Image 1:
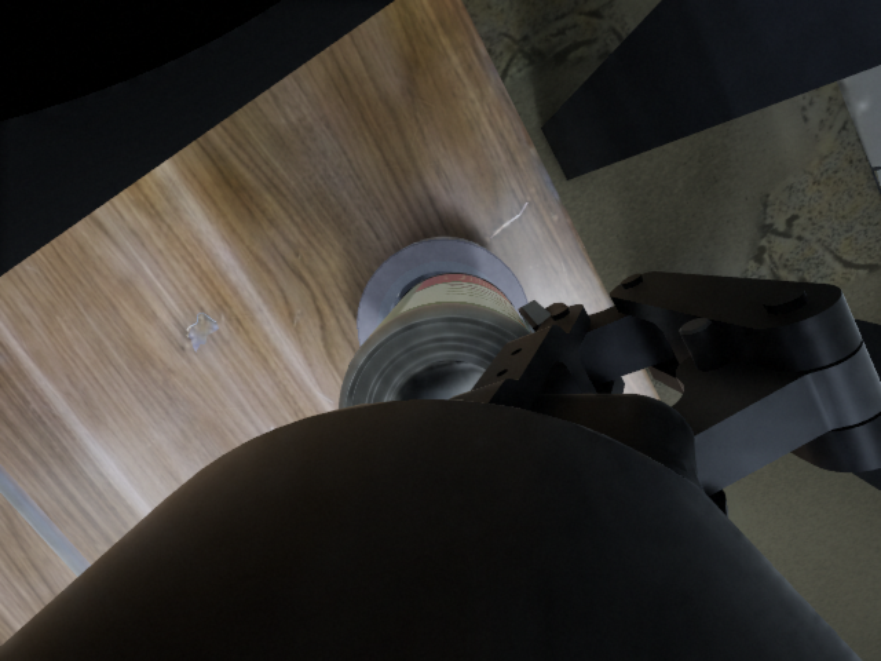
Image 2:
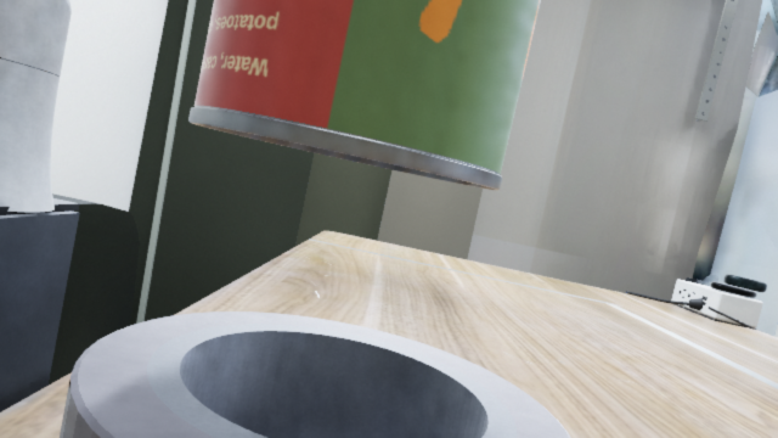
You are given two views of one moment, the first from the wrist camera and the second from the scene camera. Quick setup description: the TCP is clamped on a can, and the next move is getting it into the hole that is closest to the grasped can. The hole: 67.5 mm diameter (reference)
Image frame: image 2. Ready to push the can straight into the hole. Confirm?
No. Move the can 8 mm right and 1 mm away from the camera. Then guide it straight in.
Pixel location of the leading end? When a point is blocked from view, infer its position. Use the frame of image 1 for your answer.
[454, 339]
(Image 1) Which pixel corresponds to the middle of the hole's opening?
[443, 327]
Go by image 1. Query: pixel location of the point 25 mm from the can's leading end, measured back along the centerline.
[453, 352]
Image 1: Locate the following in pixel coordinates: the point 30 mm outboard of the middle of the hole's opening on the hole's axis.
[442, 340]
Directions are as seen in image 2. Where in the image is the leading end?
[348, 158]
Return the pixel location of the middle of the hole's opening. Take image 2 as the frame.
[338, 380]
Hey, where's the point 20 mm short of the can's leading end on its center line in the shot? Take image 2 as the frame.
[367, 66]
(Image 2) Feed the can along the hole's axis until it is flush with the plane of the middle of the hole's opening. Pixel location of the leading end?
[303, 375]
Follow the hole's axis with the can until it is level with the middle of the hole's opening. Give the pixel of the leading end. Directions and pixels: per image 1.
[453, 319]
